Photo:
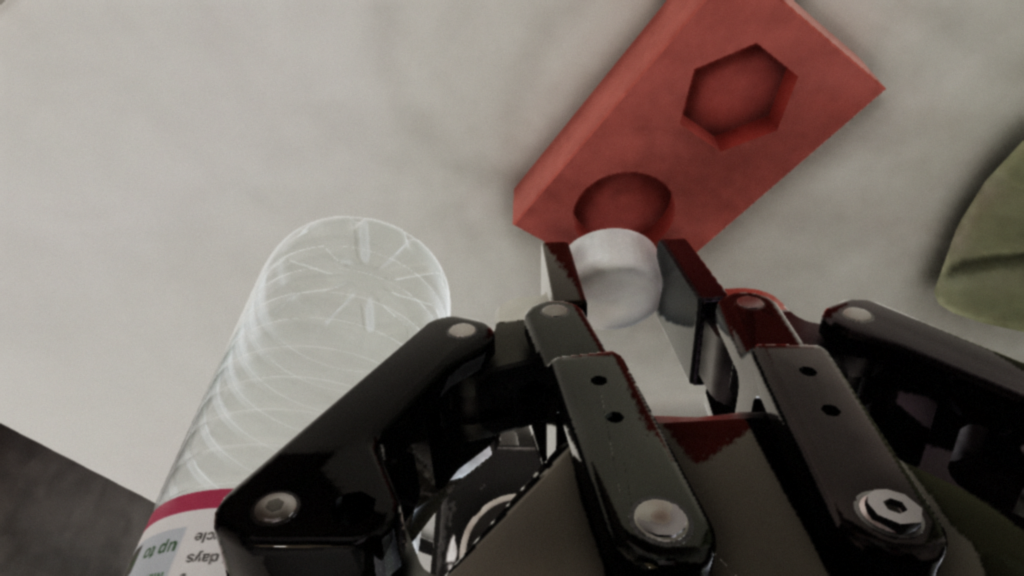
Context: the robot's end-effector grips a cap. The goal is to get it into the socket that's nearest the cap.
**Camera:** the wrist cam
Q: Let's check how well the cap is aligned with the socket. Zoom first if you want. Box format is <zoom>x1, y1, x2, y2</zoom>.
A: <zoom>450, 100, 720, 370</zoom>
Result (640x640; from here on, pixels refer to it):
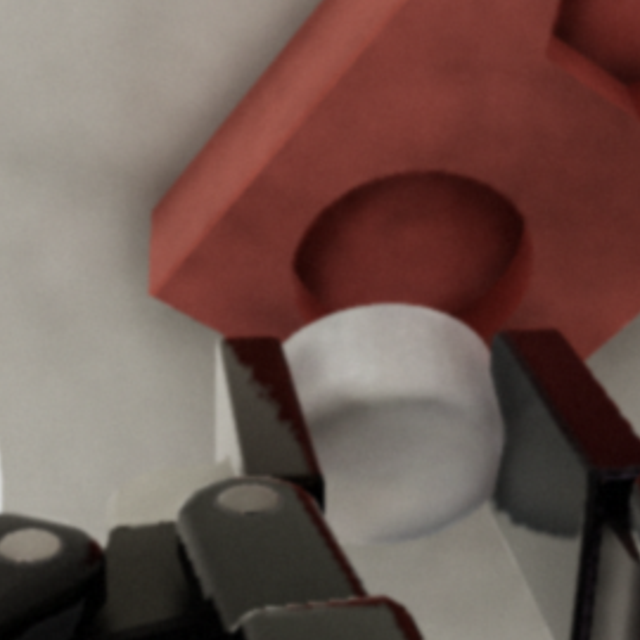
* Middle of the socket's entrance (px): (411, 272)
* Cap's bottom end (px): (375, 391)
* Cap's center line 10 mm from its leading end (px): (384, 455)
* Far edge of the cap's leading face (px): (387, 467)
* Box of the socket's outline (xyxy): [291, 171, 534, 363]
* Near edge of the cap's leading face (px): (361, 306)
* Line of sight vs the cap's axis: 46.4°
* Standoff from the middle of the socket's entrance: 15.3 mm
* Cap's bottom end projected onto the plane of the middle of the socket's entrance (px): (364, 308)
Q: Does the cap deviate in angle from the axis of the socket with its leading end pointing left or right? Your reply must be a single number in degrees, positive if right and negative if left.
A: -0.9
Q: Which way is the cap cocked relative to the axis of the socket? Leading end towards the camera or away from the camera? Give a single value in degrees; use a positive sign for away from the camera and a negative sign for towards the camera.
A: -4.2
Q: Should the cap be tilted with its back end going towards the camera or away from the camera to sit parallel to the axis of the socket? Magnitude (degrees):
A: 4.2° towards
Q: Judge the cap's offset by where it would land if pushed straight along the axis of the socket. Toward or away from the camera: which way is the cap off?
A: Away from the camera
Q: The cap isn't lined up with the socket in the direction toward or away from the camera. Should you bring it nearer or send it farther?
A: Nearer
